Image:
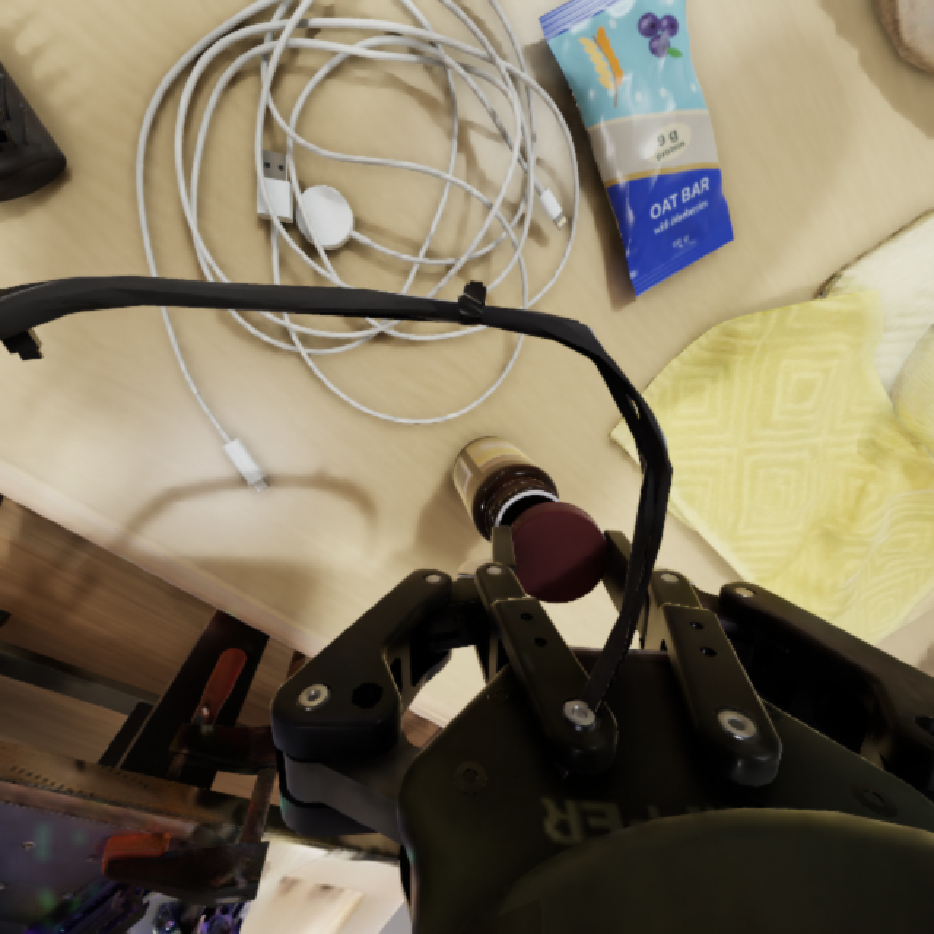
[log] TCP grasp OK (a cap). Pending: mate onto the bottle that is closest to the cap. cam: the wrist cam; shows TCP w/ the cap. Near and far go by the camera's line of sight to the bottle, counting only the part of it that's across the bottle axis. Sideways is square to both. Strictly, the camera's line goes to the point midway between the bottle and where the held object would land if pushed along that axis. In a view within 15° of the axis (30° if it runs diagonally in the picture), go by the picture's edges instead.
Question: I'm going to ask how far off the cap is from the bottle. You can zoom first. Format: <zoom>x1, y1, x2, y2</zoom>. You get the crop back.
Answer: <zoom>470, 430, 660, 620</zoom>
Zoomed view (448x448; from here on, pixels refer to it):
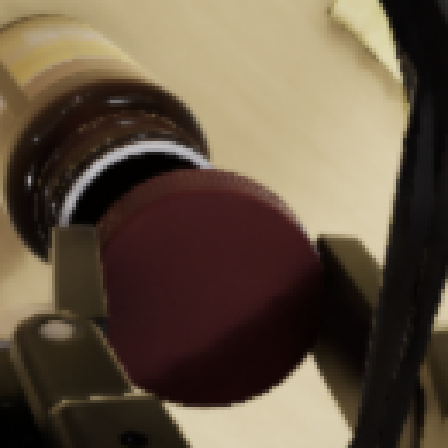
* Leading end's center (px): (196, 276)
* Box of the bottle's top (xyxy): [58, 143, 229, 306]
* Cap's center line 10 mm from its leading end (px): (206, 302)
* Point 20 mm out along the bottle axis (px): (185, 276)
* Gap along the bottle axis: 17.4 mm
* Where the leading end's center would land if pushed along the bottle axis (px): (161, 233)
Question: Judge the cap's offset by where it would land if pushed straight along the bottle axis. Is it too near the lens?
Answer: No
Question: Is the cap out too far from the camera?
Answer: Yes
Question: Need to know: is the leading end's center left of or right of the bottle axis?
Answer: Right
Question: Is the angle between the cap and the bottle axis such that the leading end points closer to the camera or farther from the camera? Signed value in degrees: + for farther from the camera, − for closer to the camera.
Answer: 12
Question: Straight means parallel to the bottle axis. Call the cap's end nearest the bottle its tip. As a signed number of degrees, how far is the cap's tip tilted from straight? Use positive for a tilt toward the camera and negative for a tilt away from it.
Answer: -12°
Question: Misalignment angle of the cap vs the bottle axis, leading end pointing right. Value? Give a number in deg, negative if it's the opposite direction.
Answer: 8
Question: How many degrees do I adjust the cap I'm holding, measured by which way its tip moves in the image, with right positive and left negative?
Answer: -8°
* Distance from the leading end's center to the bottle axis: 3.8 mm
